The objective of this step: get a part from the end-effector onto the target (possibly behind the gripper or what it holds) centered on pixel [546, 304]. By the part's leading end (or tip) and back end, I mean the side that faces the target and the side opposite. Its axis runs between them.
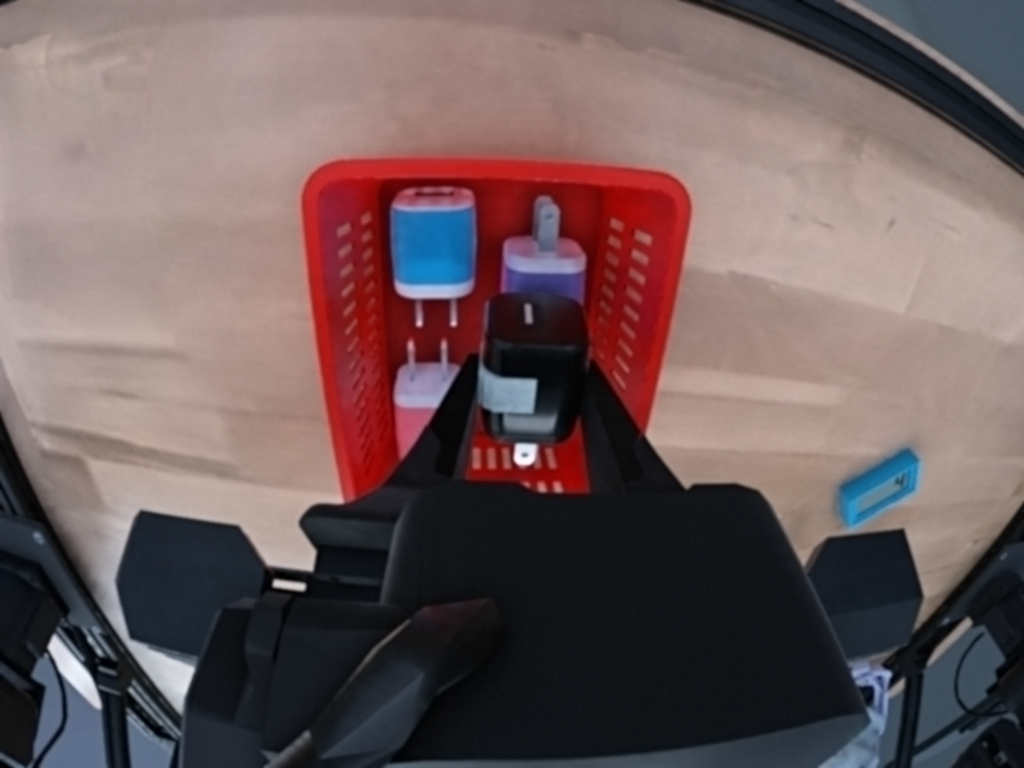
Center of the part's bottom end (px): [530, 339]
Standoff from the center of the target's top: 6.5 mm
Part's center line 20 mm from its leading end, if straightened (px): [536, 370]
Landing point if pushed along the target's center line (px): [528, 331]
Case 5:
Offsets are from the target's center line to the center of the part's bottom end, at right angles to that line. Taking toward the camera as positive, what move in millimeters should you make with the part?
8.0 mm
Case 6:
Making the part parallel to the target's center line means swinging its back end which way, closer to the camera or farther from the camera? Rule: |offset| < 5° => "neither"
neither
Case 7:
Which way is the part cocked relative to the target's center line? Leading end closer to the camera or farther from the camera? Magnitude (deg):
3.9° closer
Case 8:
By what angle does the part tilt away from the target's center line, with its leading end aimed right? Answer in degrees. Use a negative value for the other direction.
4.9
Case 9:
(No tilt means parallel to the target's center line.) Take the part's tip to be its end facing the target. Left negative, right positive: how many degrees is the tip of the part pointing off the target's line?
4.9°
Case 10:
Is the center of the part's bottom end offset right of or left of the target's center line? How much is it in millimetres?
8.4 mm left
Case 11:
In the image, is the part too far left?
Yes
